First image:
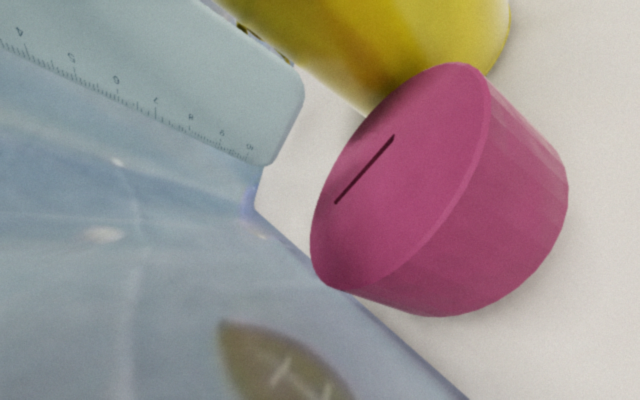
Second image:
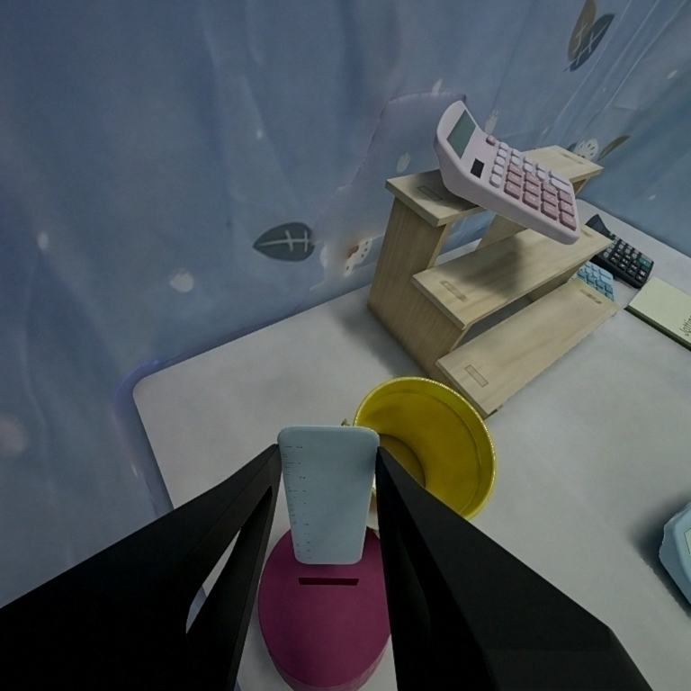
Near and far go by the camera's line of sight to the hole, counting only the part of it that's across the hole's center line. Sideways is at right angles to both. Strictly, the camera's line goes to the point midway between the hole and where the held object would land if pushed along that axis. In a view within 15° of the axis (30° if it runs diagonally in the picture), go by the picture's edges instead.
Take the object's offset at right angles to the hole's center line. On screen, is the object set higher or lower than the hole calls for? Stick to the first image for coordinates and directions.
lower

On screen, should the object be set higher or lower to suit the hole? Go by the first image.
higher

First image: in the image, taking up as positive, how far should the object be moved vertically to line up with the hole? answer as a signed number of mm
+0.7 mm

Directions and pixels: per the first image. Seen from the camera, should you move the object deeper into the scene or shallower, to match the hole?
Deeper

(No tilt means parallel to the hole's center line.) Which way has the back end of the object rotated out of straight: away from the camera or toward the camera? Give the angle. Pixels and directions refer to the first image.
Toward the camera, 3.4°
